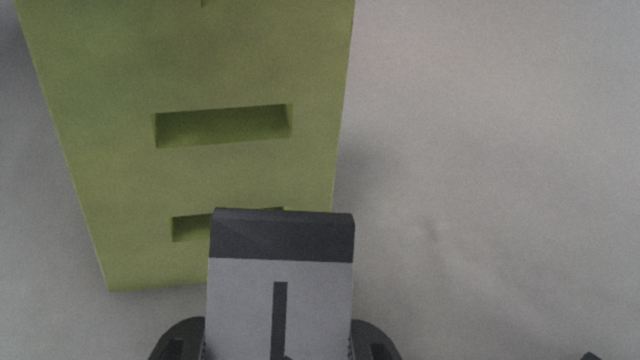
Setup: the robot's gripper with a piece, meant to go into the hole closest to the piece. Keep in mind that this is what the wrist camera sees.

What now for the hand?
Swing the piece's back end 11 degrees right and 37 degrees towards the camera, pivoting on its leading end. Shift the piece 0.0091 m left. Then slide it straight in.
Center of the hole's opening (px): (223, 126)
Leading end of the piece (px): (283, 209)
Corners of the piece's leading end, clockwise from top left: (211, 206), (214, 206), (349, 212), (354, 213)
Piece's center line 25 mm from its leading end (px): (277, 346)
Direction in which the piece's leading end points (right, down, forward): [0.04, -1.00, 0.04]
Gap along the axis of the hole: 0.0229 m
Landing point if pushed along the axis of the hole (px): (268, 122)
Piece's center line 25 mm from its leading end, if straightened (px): (303, 331)
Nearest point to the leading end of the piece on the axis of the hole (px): (233, 215)
